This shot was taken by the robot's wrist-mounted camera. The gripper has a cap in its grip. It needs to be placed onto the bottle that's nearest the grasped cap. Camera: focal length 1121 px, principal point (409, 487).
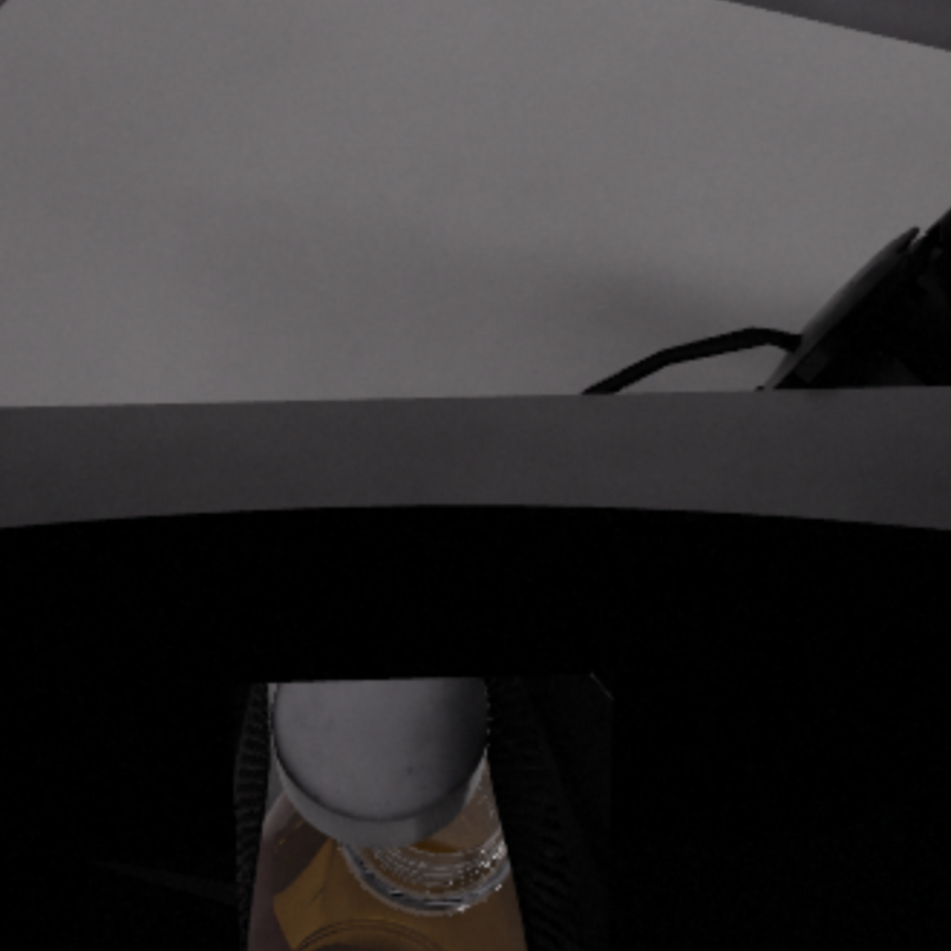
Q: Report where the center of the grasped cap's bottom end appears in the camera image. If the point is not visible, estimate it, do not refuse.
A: (380, 745)
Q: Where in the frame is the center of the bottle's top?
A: (439, 780)
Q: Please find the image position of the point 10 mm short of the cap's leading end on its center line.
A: (380, 717)
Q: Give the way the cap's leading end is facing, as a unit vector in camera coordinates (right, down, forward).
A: [-0.02, 0.57, 0.82]
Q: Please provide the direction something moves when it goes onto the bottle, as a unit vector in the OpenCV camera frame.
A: [-0.09, 0.60, 0.80]
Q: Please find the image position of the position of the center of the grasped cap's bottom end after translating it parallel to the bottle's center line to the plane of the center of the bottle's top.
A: (378, 760)
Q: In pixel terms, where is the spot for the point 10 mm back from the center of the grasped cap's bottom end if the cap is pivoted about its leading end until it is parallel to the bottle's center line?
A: (385, 715)
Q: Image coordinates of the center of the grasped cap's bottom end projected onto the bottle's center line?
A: (443, 766)
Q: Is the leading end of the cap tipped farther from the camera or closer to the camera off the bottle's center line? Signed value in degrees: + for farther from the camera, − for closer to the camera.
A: 2
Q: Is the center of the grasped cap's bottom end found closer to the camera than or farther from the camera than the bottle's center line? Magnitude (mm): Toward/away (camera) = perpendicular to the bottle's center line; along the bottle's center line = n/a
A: 1 mm farther
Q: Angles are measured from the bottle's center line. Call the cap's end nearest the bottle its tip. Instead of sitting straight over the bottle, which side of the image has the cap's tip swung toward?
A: Right
